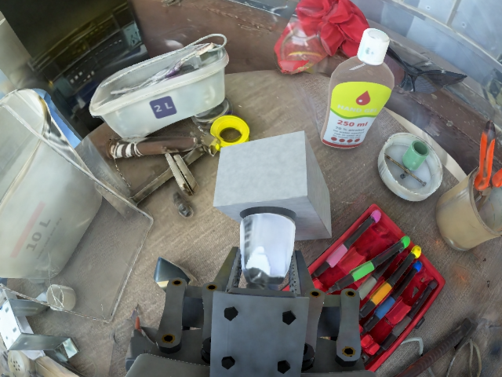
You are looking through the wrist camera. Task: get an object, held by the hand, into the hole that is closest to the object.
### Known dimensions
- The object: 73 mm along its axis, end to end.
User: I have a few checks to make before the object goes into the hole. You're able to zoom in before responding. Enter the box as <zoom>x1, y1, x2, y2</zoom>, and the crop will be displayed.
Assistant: <zoom>220, 170, 340, 290</zoom>
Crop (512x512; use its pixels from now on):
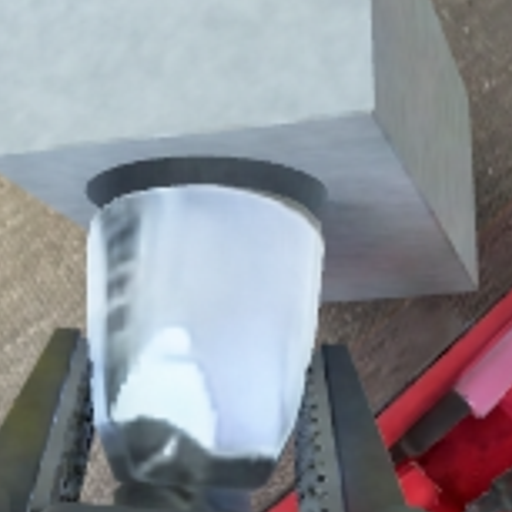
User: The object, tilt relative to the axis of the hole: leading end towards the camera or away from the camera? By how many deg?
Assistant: 1° away
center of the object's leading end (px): (205, 218)
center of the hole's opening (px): (205, 196)
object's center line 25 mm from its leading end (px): (200, 350)
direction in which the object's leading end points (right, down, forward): [0.06, -0.90, 0.43]
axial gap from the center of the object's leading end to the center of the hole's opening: 2.9 mm
